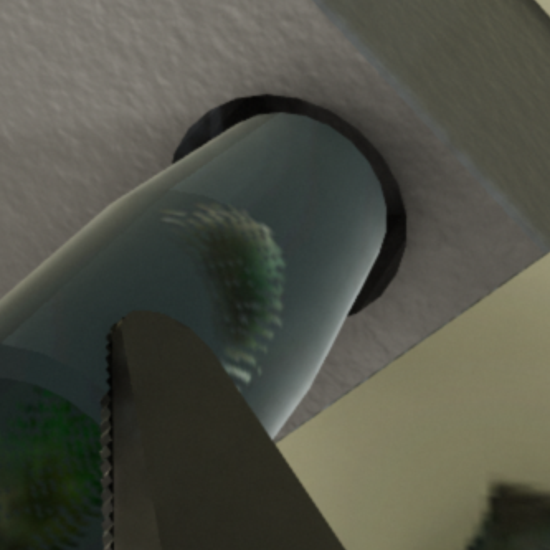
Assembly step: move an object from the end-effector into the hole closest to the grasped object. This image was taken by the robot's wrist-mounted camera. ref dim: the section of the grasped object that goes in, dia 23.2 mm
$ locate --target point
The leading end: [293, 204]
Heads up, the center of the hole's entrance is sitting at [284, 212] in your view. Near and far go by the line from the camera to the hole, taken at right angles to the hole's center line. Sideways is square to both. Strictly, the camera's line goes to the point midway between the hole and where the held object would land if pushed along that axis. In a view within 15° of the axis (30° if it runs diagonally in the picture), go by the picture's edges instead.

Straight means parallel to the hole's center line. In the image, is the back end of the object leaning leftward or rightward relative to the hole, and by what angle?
Leftward, 2.2°
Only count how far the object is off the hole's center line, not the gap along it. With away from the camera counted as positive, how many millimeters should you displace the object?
3.4 mm
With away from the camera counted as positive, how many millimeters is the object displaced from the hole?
-3.4 mm
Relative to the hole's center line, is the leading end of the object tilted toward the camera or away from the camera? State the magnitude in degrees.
away, 0.2°
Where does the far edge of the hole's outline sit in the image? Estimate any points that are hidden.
[220, 292]
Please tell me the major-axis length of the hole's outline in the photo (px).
255 px
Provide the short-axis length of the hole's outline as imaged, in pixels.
212 px
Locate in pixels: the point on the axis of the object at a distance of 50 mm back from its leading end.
[42, 477]
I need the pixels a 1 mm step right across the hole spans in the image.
10.2
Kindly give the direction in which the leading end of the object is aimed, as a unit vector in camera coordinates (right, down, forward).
[0.43, -0.35, 0.83]
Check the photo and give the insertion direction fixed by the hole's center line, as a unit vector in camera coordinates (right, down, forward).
[0.40, -0.38, 0.84]
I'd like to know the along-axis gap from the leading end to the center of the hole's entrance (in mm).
3.2 mm
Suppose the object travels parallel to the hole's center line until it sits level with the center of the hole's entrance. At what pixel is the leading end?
[303, 190]
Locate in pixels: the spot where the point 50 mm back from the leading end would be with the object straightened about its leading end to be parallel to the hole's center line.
[61, 495]
